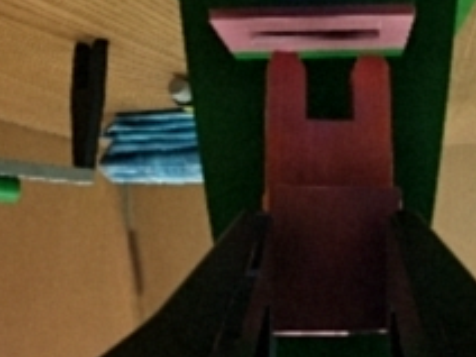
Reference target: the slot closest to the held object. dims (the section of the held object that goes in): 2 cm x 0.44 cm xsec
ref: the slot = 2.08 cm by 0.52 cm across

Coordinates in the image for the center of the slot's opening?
(314, 35)
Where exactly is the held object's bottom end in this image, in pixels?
(327, 54)
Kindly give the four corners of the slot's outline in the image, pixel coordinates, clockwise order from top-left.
(250, 32), (376, 29), (375, 38), (254, 41)
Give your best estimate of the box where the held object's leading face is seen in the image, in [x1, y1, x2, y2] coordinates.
[269, 48, 386, 59]
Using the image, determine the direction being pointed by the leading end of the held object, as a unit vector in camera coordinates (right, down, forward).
[0.00, -0.93, 0.36]
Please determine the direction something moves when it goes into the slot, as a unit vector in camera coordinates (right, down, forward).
[-0.01, -0.96, 0.28]
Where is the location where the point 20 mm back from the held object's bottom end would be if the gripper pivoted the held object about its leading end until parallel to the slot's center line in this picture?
(329, 174)
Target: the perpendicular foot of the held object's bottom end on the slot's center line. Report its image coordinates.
(314, 54)
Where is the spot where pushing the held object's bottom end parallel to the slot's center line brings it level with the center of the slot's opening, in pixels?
(327, 36)
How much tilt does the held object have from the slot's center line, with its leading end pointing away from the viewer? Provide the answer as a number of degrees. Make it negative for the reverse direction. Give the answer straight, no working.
4.6
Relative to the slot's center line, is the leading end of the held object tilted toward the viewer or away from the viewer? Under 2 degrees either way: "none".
away
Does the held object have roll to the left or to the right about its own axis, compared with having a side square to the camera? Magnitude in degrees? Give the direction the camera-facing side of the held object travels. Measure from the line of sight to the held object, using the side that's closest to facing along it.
8.5 degrees right
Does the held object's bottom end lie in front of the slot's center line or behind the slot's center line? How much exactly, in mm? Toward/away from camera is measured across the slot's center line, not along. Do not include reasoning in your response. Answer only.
0 mm
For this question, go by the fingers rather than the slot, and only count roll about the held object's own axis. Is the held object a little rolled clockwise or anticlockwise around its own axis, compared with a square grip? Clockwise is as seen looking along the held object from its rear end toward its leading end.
clockwise
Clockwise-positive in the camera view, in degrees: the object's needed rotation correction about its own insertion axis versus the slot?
-10.1°
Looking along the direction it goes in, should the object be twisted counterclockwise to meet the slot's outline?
Yes.
